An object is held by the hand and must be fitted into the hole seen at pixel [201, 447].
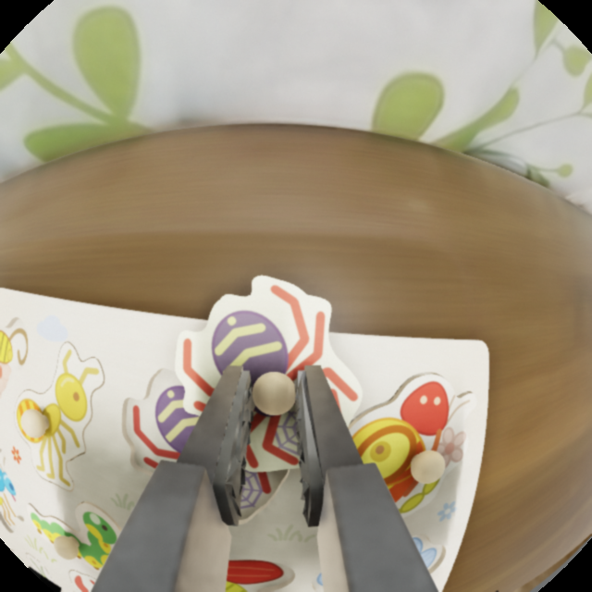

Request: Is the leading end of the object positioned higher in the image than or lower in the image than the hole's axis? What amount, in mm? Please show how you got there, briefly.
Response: Leading end at (269, 377), hole at (201, 447)
Gap along the axis ≈ 2.3 mm
Pushed straight in, it lands at (269, 376)
Its miss has a component of 75.6 px up in the image
Scale that way ≈ 2.86 px/mm
Offset = 75.6 / 2.86 = 26.4 mm
Answer: 26.4 mm higher
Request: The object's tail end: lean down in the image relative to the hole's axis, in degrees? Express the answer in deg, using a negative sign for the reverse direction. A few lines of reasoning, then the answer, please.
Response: Leading end at (269, 377)
10 mm back along its center line: (268, 380)
If it were straight, that would be at (269, 378)
The difference has a component of 2.0 px down in the image
At about 3.44 px/mm, that's 2.0 / 3.44 = 0.6 mm
Its tail end leans asin(0.6 / 10) = 3° that way, so its leading end points up in the image
Answer: 3
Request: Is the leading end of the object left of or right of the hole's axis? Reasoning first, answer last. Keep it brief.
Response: Leading end at (269, 377), hole at (201, 447)
Gap along the axis ≈ 2.3 mm
Pushed straight in, it lands at (269, 376)
Its miss has a component of 70.2 px right
Scale that way ≈ 2.95 px/mm
Offset = 70.2 / 2.95 = 23.8 mm
Answer: right
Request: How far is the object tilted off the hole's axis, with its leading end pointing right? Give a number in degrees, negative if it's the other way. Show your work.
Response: Leading end at (269, 377)
10 mm back along its center line: (268, 380)
If it were straight, that would be at (269, 378)
The difference has a component of 0.8 px left
At about 3.49 px/mm, that's 0.8 / 3.49 = 0.2 mm
Its tail end leans asin(0.2 / 10) = 1° that way, so its leading end points right
Answer: 1
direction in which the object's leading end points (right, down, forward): [-0.05, 0.21, 0.98]
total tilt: 4 degrees
